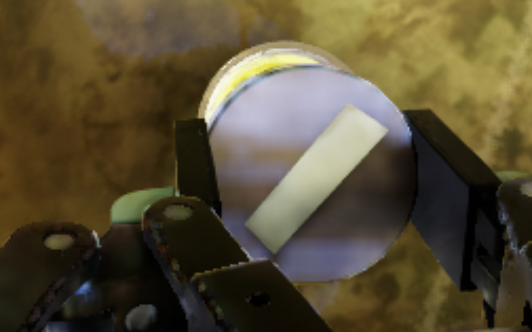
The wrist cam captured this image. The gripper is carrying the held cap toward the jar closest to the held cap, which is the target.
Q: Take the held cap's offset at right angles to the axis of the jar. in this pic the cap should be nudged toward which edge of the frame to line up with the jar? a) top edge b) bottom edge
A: a

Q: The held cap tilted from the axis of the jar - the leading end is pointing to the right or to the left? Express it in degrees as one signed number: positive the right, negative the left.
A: -3

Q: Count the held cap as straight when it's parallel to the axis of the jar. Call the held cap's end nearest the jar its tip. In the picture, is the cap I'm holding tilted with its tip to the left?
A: Yes

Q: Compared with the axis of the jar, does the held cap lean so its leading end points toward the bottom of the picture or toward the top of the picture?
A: up
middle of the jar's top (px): (288, 130)
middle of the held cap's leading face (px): (302, 166)
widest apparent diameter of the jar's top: 177 px
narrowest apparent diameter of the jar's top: 172 px
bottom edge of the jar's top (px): (289, 219)
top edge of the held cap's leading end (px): (302, 62)
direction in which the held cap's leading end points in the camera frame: [-0.01, 0.01, 1.00]
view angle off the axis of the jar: 5 degrees
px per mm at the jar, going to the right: 4.5

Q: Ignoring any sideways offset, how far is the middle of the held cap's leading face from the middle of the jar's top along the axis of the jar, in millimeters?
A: Can't tell exactly from nearly end-on: roughly 0 to 8 mm. A side view would settle it.
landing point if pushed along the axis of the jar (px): (300, 165)
